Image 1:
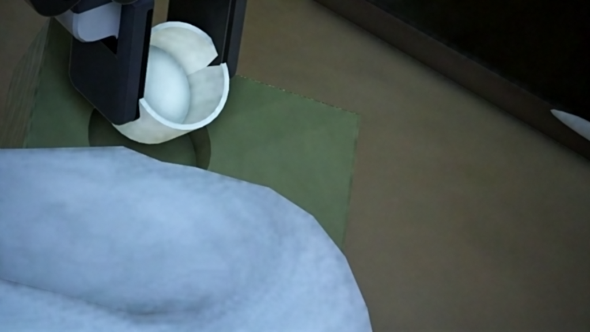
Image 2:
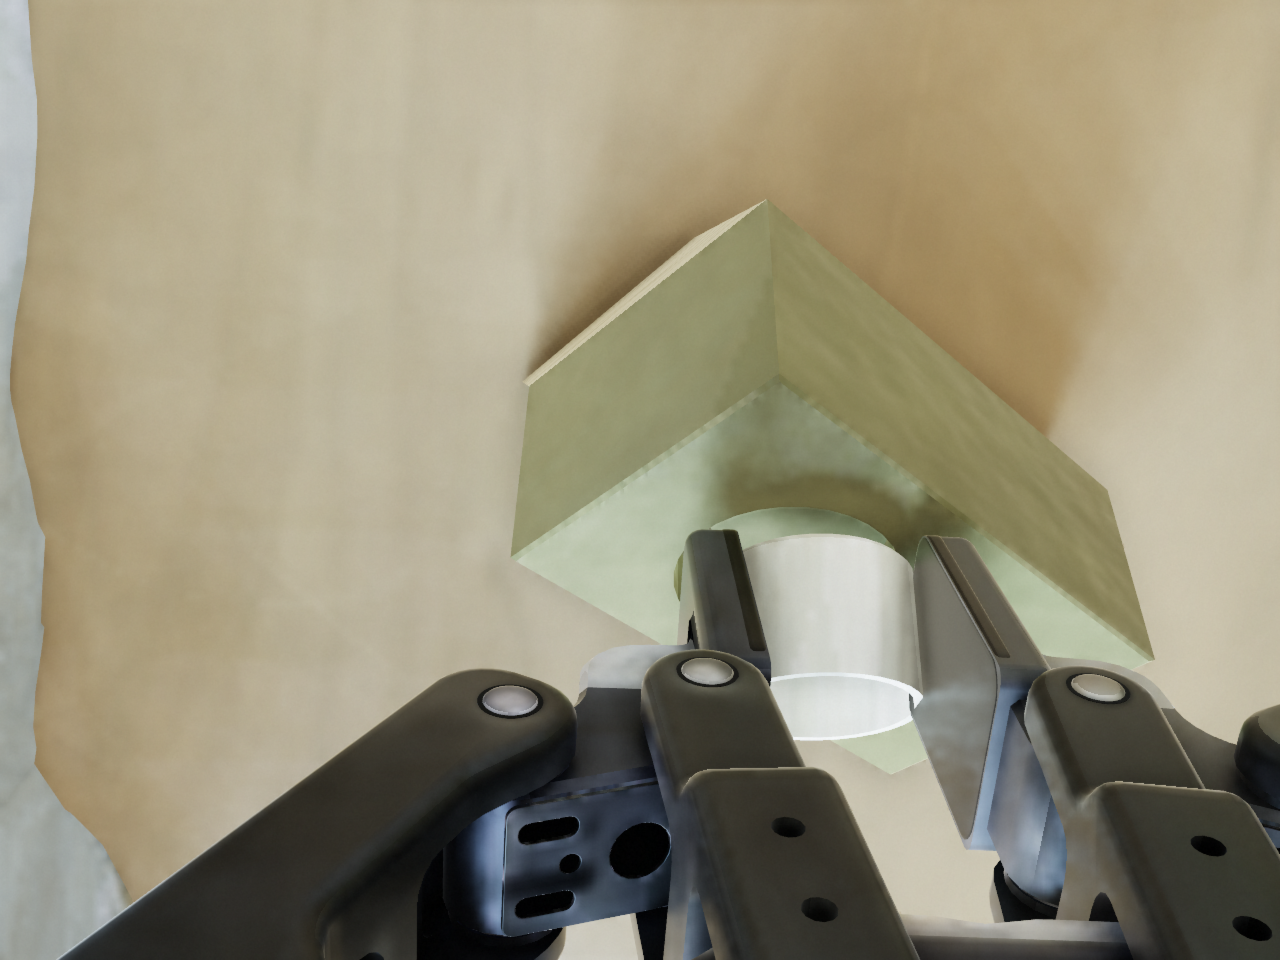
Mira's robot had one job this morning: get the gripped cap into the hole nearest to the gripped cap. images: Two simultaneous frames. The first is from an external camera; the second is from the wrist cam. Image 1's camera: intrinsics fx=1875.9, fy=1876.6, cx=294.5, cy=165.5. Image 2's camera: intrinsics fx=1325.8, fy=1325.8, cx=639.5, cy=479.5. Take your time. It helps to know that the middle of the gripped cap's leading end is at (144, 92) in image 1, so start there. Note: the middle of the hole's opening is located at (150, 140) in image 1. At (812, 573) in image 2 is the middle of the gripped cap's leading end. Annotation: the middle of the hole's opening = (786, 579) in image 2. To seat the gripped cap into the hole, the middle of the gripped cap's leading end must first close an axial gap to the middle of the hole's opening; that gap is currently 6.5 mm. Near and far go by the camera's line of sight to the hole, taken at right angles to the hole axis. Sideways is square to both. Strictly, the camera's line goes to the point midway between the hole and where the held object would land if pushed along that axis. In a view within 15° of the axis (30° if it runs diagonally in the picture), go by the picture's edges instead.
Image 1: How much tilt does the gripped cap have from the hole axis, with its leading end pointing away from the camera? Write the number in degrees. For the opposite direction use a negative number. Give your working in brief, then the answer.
Leading end at (144, 92)
10 mm back along its center line: (163, 83)
If it were straight, that would be at (158, 75)
The difference has a component of 2.3 px towards the camera
At about 3.55 px/mm, that's 2.3 / 3.55 = 0.6 mm
Its rear end leans asin(0.6 / 10) = 3° that way, so its leading end points away from the camera
Answer: 3

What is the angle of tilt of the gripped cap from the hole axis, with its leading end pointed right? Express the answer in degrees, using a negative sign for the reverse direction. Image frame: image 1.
-12

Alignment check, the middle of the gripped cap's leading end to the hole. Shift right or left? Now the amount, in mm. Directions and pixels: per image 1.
right, 8.7 mm

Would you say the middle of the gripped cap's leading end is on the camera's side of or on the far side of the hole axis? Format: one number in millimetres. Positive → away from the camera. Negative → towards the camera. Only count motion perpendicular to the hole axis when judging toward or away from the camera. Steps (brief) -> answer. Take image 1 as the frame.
Image 1: leading end at (144, 92), hole at (150, 140)
Image 2: leading end at (812, 573), hole at (786, 579)
Let g be the gap along the axis, d the offset away from image 1's camera, and s the offset to the right in image 1
s ≈ -8.7 mm
In image 1 it looks 7.9 mm out along the axis: 0.51 g + 0.86 d + 0.02 s = 7.9
In image 2 it looks -0.6 mm out along the axis: 0.8 g - 0.13 d + 0.59 s = -0.6
Solving: g = 6.6 mm, d = 5.5 mm
Answer: 5.5

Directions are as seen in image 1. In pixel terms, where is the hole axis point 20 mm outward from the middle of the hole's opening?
(179, 108)

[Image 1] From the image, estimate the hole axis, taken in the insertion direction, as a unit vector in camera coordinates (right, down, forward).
[-0.40, 0.37, 0.84]

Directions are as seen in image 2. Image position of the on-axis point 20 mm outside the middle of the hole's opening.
(794, 701)

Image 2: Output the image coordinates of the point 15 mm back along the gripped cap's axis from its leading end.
(818, 681)

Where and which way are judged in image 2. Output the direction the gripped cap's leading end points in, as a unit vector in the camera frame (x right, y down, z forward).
[0.01, -0.88, 0.48]

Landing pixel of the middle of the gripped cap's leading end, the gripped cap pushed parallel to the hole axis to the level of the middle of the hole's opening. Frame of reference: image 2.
(809, 535)

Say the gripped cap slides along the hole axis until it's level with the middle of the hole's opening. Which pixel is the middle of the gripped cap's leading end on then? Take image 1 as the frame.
(135, 102)

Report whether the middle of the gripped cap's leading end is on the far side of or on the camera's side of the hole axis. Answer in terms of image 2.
camera's side
